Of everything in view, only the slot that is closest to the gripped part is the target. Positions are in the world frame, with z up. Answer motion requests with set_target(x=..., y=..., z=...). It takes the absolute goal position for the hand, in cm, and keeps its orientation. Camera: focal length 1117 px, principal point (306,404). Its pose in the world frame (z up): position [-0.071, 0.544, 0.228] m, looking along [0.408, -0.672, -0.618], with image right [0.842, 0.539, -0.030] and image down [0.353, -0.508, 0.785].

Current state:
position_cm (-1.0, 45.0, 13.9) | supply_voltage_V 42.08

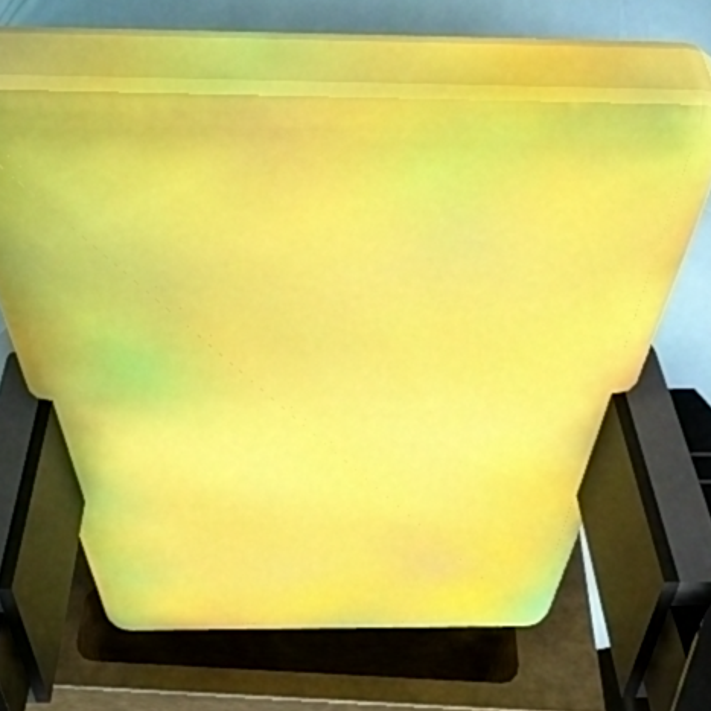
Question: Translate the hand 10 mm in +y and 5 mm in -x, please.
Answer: set_target(x=-1.5, y=46.0, z=13.9)
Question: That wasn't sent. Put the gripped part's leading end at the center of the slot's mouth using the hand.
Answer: set_target(x=-1.1, y=44.4, z=14.3)
